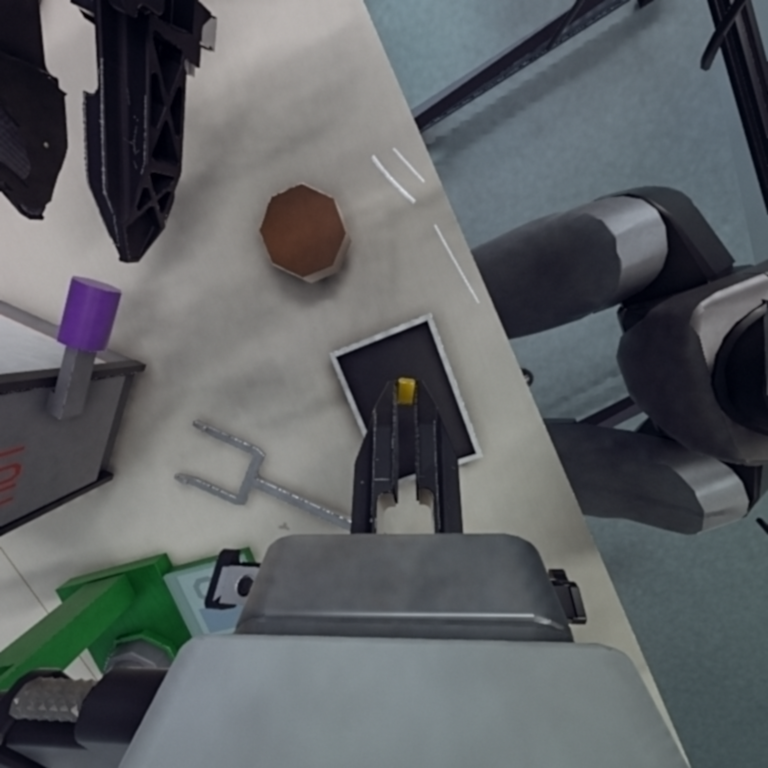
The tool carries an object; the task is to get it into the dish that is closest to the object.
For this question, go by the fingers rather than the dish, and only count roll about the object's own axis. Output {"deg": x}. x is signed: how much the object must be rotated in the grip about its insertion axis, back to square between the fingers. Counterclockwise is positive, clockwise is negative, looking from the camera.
{"deg": 9}

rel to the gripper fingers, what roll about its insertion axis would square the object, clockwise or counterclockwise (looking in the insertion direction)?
counterclockwise

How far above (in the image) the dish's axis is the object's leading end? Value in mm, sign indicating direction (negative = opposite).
+16.2

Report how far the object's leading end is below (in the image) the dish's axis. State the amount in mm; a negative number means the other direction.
-16.2

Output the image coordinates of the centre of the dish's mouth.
(406, 405)

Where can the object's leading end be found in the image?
(406, 389)

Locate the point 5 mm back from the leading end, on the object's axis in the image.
(405, 391)

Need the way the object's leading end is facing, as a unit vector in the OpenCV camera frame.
[0.08, -0.19, 0.98]

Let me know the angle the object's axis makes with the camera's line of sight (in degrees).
12°

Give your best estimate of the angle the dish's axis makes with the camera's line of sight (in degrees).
14°

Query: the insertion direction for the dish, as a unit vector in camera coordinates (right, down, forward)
[0.07, -0.17, 0.98]

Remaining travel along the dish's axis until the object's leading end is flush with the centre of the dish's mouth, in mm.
Can't tell exactly from nearly end-on: probably 17 to 36 mm. A side view would settle it.

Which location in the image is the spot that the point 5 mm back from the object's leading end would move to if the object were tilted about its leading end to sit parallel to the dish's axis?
(406, 391)

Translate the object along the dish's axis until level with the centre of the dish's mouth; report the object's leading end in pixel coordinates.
(405, 379)
